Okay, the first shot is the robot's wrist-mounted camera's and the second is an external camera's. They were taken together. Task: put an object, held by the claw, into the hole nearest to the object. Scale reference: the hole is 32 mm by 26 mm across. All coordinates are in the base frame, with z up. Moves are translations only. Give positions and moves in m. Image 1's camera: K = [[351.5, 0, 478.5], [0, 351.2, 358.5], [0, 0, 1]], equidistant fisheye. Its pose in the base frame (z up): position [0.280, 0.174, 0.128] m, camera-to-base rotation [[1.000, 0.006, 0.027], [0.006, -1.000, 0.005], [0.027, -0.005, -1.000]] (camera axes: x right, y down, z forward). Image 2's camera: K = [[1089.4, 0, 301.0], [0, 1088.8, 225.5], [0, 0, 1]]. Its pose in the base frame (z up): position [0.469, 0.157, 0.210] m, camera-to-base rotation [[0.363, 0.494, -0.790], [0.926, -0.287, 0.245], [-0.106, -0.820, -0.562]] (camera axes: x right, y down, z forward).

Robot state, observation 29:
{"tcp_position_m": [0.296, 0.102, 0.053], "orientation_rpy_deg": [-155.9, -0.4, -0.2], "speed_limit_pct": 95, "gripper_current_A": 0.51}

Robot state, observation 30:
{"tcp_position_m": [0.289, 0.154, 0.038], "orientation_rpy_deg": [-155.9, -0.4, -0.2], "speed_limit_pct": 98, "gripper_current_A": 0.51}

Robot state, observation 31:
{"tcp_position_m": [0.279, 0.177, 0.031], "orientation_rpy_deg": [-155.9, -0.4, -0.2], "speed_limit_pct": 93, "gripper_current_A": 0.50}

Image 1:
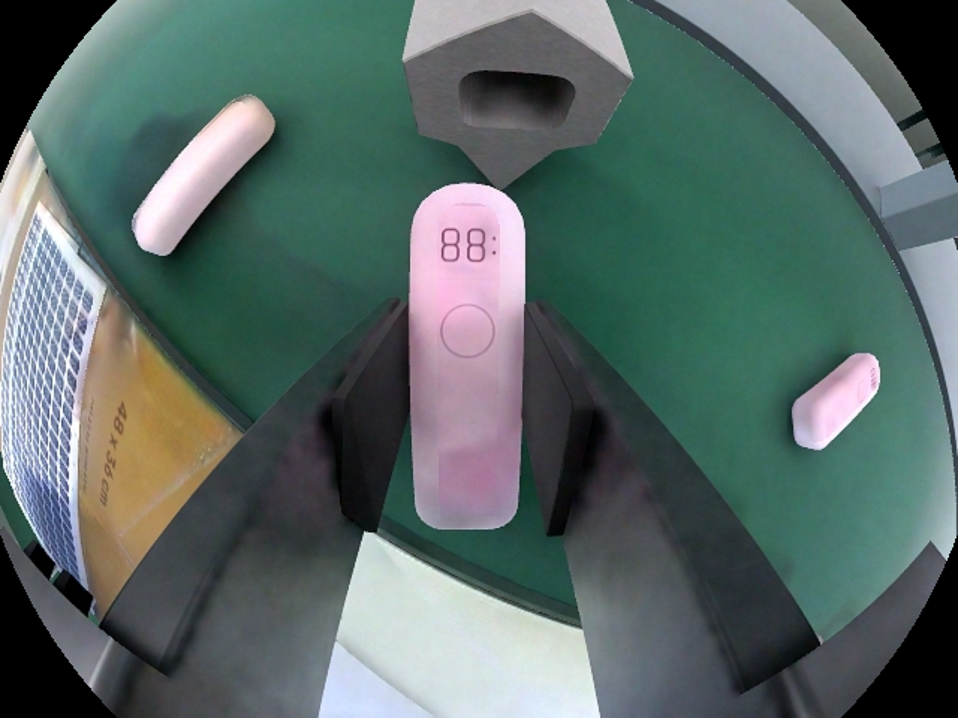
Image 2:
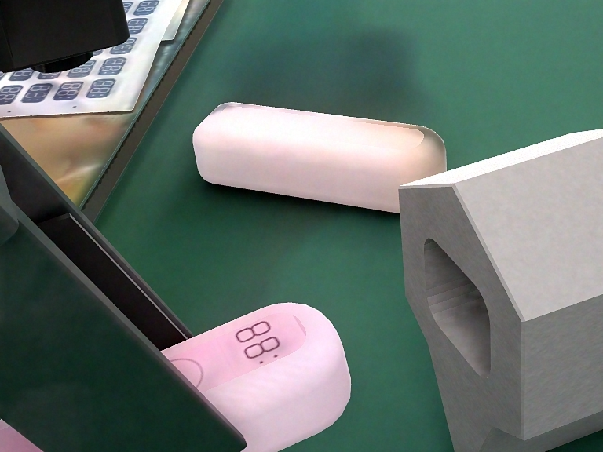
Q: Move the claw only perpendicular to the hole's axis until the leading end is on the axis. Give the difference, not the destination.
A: [0.013, 0.000, 0.012]

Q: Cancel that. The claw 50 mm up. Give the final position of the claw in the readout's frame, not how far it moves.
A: [0.279, 0.177, 0.081]

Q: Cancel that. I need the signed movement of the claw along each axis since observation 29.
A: [-0.017, 0.075, -0.022]
